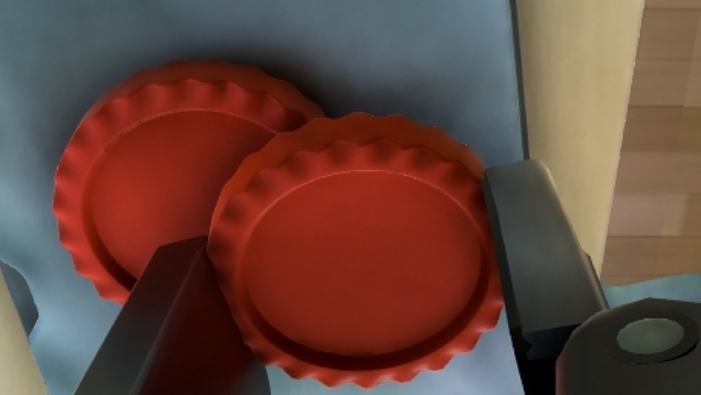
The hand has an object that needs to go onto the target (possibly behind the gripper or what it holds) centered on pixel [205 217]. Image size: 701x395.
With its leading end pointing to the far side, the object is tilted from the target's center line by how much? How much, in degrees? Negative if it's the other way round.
-4

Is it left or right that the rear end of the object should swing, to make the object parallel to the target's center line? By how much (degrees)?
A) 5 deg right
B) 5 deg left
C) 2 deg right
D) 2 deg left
D
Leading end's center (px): (362, 239)
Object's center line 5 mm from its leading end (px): (364, 268)
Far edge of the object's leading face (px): (343, 349)
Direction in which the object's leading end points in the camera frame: [-0.09, -0.50, 0.86]
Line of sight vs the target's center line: 33 deg
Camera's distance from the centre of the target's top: 10.7 cm
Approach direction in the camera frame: [-0.07, -0.44, 0.90]
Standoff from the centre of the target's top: 2 mm
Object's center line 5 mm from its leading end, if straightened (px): (362, 265)
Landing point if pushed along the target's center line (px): (362, 227)
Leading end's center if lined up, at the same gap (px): (202, 229)
